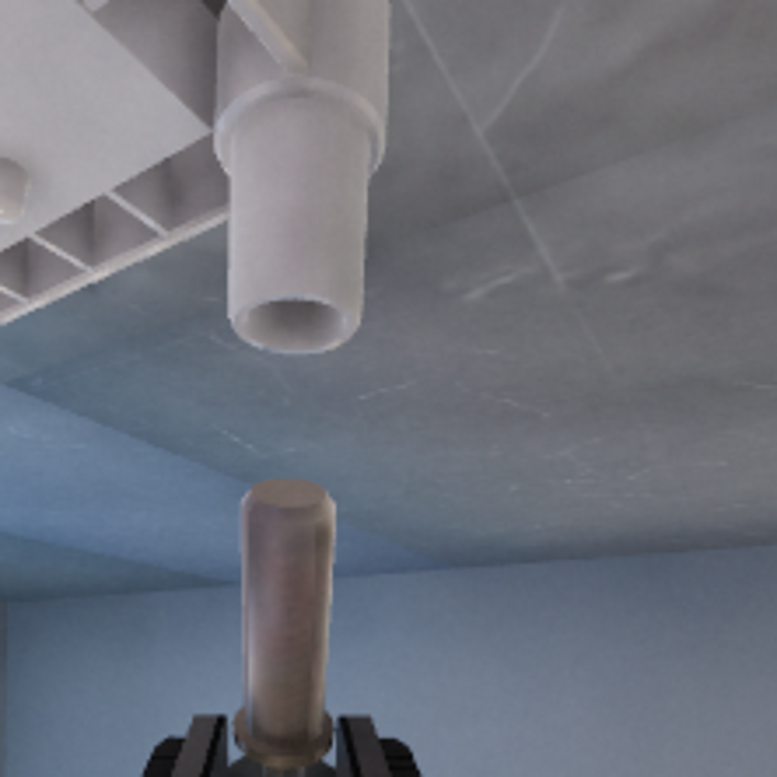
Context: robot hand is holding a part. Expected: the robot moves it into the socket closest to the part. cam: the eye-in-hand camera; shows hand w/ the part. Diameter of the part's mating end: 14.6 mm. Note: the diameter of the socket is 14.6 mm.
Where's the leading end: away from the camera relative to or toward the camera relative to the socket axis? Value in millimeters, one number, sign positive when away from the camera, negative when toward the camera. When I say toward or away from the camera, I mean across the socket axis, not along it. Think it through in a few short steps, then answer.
Leading end at (288, 491), socket at (294, 326)
Gap along the axis ≈ 25.7 mm
Pushed straight in, it lands at (293, 316)
Its miss has a component of 9.5 px toward the camera
Scale that way ≈ 3.31 px/mm
Offset = 9.5 / 3.31 = 2.9 mm
Answer: -2.9

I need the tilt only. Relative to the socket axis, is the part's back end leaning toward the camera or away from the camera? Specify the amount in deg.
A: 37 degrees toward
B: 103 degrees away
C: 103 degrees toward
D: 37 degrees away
D
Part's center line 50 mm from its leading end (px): (279, 744)
